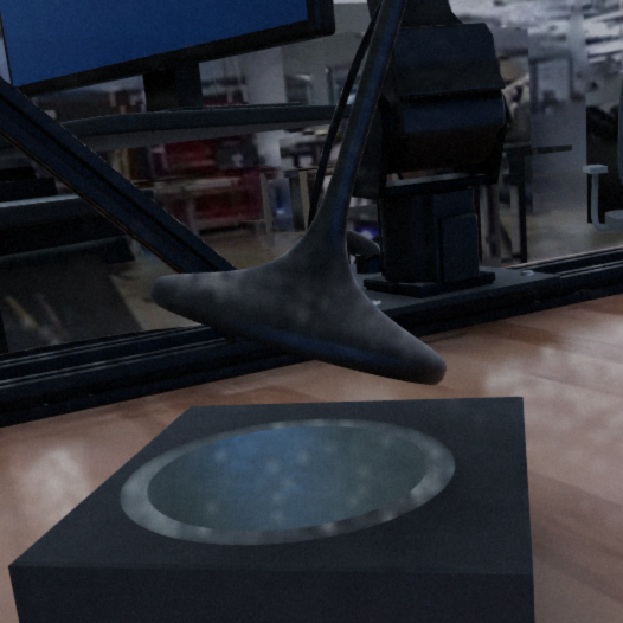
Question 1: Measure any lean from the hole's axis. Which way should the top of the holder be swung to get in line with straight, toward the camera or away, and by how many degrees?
Toward the camera, 7°
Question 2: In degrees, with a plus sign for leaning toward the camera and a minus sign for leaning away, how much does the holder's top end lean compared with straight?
-7°
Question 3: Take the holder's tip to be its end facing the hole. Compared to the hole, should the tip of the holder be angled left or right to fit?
Right.
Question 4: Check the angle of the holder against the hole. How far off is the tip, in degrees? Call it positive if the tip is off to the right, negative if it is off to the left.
-22°
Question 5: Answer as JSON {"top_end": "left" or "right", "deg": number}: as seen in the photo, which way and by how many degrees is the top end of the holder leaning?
{"top_end": "right", "deg": 22}
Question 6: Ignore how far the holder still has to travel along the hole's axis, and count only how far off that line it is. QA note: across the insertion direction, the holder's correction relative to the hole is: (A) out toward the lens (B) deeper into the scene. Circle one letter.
B
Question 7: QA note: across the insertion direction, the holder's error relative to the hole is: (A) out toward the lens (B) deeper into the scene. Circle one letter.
A
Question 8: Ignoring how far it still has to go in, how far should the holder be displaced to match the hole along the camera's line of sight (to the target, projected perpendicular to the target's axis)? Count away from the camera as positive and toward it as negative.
+14.3 mm
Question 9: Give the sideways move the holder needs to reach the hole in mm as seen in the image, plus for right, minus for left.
-5.5 mm
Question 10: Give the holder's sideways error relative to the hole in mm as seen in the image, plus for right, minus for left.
+5.5 mm
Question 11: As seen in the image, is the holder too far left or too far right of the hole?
Too far right
